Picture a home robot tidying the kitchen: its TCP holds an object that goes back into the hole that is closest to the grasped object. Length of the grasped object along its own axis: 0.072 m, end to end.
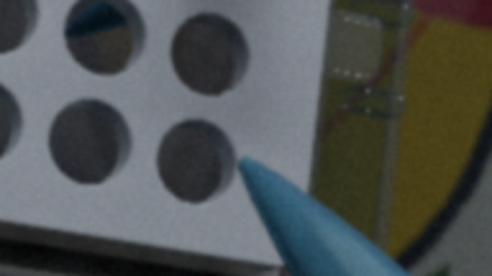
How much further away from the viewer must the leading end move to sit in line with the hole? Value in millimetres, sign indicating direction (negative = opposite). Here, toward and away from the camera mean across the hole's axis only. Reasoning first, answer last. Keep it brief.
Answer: Leading end at (245, 164), hole at (197, 162)
Gap along the axis ≈ 12.6 mm
Pushed straight in, it lands at (196, 179)
Its miss has a component of 5.9 px toward the viewer
Scale that way ≈ 9.87 px/mm
Offset = 5.9 / 9.87 = 0.6 mm
=> 0.6
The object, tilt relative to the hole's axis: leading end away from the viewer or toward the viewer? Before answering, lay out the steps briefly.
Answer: Leading end at (245, 164)
30 mm back along its center line: (327, 258)
If it were straight, that would be at (397, 119)
The difference has a component of 95.1 px toward the viewer
At about 12.34 px/mm, that's 95.1 / 12.34 = 7.7 mm
Its back end leans asin(7.7 / 30) = 15° that way, so its leading end points away from the viewer
=> Away
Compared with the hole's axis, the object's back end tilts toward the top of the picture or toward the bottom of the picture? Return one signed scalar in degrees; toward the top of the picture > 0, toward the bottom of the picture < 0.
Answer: -16
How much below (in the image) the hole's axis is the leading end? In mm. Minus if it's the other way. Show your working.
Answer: Leading end at (245, 164), hole at (197, 162)
Gap along the axis ≈ 12.6 mm
Pushed straight in, it lands at (196, 179)
Its miss has a component of 15.7 px toward the bottom of the picture
Scale that way ≈ 10.58 px/mm
Offset = 15.7 / 10.58 = 1.5 mm
=> 1.5
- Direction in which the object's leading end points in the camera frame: [-0.18, -0.21, 0.96]
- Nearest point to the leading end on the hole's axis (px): (246, 146)
